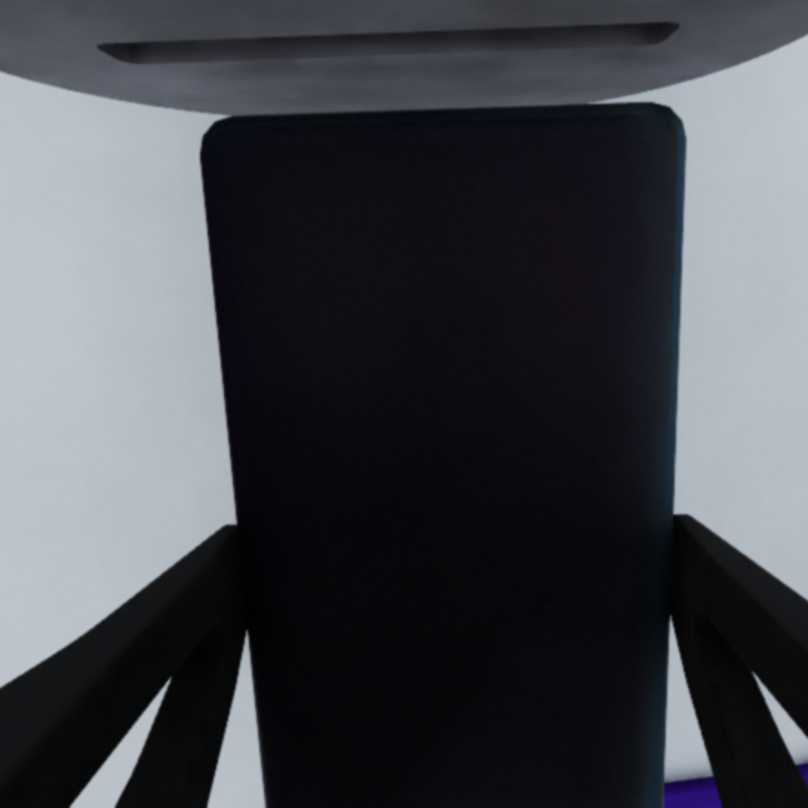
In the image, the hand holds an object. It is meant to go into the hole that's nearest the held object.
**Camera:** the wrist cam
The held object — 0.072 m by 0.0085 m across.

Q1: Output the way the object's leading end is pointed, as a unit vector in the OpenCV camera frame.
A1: [-0.03, -0.98, -0.18]

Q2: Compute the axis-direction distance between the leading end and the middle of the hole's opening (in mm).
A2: 6.3 mm

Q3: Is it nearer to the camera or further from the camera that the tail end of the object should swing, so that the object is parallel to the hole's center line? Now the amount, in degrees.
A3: nearer, 1 deg

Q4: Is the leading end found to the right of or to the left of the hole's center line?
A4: right

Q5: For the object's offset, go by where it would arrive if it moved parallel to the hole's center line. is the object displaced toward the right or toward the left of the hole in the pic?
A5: toward the right

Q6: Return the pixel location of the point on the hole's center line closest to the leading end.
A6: x=391, y=95

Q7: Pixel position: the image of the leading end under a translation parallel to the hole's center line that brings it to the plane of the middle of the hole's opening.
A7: x=440, y=66

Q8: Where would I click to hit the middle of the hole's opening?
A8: x=389, y=44

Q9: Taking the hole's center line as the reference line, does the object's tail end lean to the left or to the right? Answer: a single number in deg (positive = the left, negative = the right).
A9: 0

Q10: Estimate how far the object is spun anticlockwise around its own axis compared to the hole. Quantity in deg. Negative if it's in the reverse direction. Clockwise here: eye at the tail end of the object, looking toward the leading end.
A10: 0

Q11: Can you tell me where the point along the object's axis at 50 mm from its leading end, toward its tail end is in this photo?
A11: x=452, y=430

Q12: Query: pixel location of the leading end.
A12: x=441, y=111

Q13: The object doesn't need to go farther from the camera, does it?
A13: No, it doesn't.

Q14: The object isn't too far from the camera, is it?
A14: Yes, it is.
